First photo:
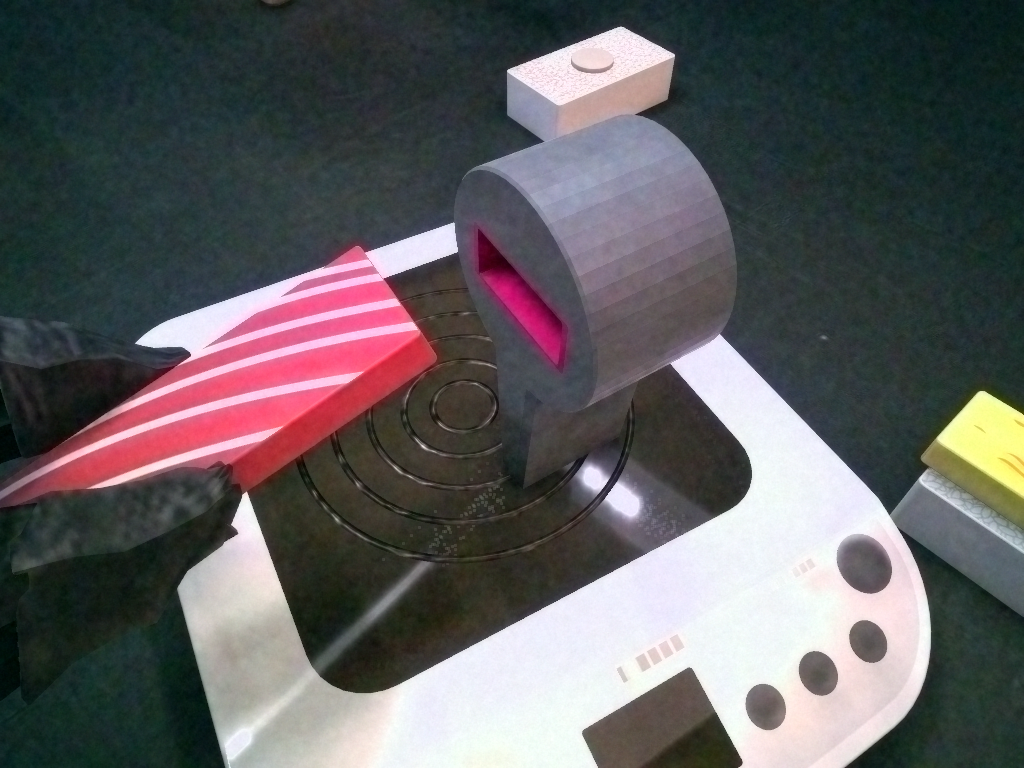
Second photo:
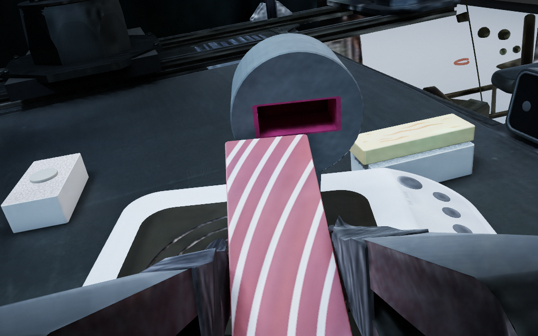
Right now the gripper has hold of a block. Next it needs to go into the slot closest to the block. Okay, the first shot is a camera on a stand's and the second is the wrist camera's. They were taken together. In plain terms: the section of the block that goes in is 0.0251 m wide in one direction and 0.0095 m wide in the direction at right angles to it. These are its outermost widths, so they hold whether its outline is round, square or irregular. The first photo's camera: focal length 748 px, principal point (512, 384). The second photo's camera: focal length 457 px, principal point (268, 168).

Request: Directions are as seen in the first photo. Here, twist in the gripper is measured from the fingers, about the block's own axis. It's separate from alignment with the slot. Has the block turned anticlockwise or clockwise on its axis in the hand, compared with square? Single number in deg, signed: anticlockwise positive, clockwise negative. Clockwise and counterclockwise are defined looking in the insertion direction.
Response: -3

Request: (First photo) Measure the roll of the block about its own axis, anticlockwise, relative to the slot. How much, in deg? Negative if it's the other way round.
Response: -1

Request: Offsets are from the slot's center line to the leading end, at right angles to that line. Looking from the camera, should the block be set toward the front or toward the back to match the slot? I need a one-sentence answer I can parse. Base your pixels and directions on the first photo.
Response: It should be set toward the front.

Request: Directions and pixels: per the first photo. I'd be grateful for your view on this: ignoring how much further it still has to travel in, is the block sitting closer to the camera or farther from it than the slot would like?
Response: farther

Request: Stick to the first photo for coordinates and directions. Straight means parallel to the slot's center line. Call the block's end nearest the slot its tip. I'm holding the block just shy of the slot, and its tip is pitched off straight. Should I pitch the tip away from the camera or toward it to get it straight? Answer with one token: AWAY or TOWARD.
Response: AWAY

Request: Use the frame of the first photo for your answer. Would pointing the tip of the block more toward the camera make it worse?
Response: Yes

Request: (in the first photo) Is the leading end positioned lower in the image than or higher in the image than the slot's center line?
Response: higher

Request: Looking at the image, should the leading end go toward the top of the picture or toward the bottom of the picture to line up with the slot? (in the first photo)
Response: down
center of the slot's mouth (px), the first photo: (517, 296)
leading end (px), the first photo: (399, 299)
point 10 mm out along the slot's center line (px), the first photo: (468, 317)
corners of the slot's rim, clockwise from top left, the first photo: (477, 227), (562, 323), (557, 367), (478, 273)
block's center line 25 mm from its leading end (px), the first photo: (281, 379)
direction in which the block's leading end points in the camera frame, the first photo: [0.81, -0.57, 0.10]
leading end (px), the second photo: (266, 148)
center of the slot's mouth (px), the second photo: (297, 118)
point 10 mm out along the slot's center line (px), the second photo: (301, 129)
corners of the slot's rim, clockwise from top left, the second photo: (256, 106), (336, 98), (337, 129), (260, 137)
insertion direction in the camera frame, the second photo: [-0.06, -0.45, 0.89]
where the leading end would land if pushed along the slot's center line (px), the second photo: (264, 127)
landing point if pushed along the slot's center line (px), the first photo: (483, 264)

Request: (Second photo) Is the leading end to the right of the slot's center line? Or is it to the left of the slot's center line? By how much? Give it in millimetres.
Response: 11.9 mm left

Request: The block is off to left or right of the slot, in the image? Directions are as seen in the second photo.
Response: Left
